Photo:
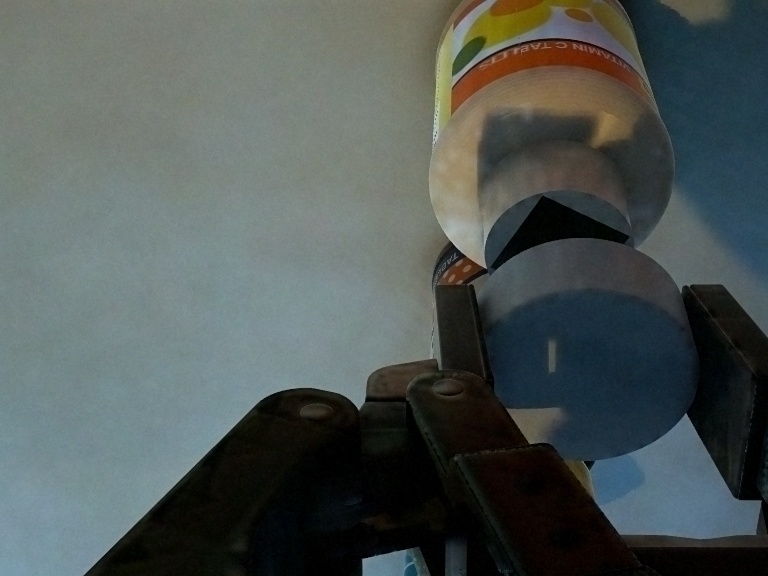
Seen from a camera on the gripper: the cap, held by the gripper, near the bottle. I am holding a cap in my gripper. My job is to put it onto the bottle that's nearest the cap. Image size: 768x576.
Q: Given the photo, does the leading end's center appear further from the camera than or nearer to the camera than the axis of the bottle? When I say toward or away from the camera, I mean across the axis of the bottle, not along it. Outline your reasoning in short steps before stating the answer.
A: Leading end at (576, 327), bottle at (558, 252)
Gap along the axis ≈ 25.8 mm
Pushed straight on, it lands at (565, 245)
Its miss has a component of 6.5 px nearer to the camera
Scale that way ≈ 3.82 px/mm
Offset = 6.5 / 3.82 = 1.7 mm
Answer: nearer
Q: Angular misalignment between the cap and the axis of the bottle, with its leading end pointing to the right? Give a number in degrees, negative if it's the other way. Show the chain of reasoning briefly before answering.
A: Leading end at (576, 327)
10 mm back along its center line: (579, 361)
If it were straight, that would be at (581, 364)
The difference has a component of 1.1 px to the left
At about 5.72 px/mm, that's 1.1 / 5.72 = 0.2 mm
Its rear end leans asin(0.2 / 10) = 1° that way, so its leading end points to the right
Answer: 1
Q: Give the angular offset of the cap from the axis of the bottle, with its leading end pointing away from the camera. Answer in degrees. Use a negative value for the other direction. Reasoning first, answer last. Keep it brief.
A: Leading end at (576, 327)
10 mm back along its center line: (579, 361)
If it were straight, that would be at (581, 364)
The difference has a component of 3.0 px nearer to the camera
At about 4.06 px/mm, that's 3.0 / 4.06 = 0.7 mm
Its rear end leans asin(0.7 / 10) = 4° that way, so its leading end points further from the camera
Answer: 4
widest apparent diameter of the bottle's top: 150 px
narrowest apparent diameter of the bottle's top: 117 px
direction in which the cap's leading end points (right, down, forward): [0.10, -0.58, 0.81]
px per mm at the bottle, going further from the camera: 3.8
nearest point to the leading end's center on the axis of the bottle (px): (569, 335)
